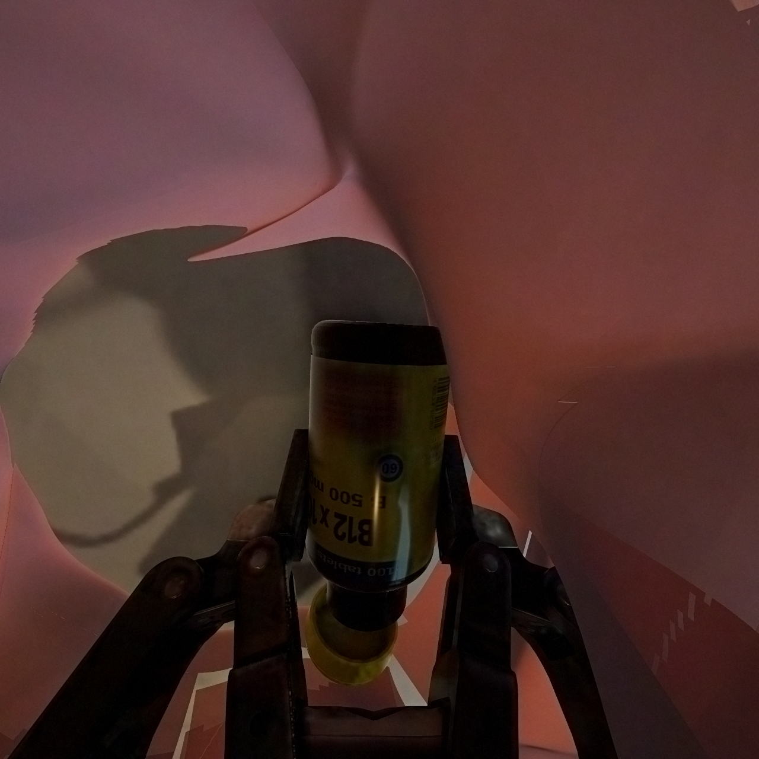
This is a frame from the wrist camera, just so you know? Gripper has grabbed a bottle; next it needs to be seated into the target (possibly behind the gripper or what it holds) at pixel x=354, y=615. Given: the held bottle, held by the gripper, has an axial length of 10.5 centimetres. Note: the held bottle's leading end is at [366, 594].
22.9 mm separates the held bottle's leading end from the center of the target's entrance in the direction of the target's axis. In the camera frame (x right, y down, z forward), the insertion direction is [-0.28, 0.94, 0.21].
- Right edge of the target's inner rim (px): [392, 634]
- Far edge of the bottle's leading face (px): [376, 566]
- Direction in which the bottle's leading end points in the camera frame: [-0.06, 0.99, 0.15]
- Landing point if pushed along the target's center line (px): [351, 638]
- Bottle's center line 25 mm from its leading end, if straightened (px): [384, 541]

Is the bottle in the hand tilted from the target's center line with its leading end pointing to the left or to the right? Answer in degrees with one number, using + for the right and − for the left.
13.3

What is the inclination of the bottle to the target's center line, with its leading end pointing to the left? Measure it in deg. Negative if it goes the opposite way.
-13.3

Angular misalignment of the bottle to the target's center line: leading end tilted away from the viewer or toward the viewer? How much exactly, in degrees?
1.0° toward

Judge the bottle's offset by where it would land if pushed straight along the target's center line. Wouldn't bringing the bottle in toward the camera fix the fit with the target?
No

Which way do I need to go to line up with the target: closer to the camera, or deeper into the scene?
Deeper into the scene.
